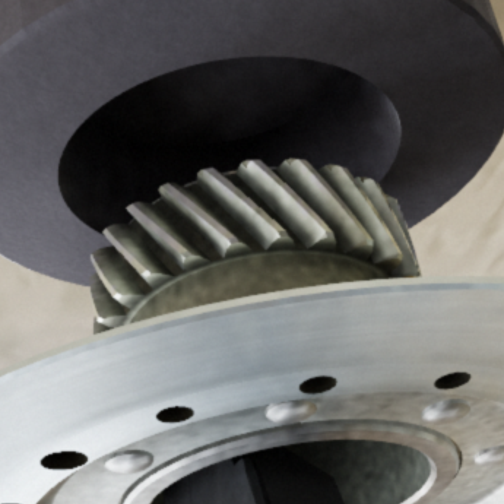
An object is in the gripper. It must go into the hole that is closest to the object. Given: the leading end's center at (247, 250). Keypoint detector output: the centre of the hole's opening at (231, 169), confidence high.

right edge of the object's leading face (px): (399, 224)
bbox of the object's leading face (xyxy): [93, 150, 399, 329]
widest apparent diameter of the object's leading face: 311 px
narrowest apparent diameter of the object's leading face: 173 px
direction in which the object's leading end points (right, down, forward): [-0.14, -0.84, 0.53]
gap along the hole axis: 6.8 mm
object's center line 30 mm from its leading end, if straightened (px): (281, 442)
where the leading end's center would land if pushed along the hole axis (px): (240, 212)
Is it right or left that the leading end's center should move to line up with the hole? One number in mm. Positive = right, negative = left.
-0.2
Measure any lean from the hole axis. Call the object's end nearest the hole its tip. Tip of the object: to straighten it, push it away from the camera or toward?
Toward
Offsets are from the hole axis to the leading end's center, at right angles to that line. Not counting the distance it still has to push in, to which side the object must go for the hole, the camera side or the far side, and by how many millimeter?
To the camera side, 12.6 mm.
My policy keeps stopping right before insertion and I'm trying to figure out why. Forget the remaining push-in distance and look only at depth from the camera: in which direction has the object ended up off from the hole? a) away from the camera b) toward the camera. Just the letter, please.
a
